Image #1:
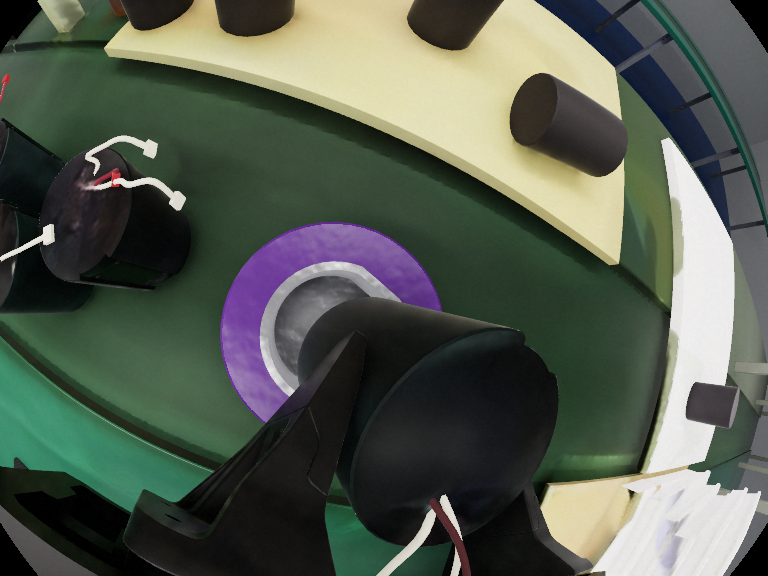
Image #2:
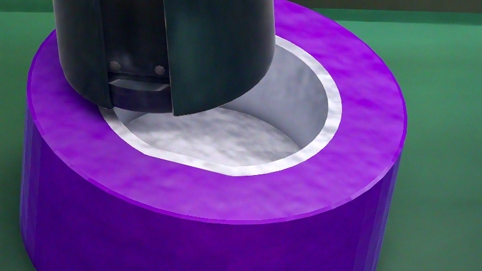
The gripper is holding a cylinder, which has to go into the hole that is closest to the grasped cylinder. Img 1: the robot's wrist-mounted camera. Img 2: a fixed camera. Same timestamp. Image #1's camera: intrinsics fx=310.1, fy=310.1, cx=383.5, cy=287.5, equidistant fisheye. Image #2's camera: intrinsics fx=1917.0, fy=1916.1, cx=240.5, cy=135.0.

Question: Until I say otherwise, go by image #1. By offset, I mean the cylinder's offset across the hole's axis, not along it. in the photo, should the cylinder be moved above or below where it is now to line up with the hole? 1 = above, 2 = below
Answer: 1

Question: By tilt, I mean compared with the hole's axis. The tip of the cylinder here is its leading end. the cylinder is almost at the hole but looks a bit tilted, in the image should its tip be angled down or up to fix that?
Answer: its tip should be angled down.

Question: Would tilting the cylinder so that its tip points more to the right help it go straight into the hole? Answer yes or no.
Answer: yes

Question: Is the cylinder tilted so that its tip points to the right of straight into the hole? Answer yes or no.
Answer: no

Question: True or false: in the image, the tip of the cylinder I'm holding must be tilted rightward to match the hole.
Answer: True

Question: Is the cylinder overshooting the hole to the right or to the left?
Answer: right
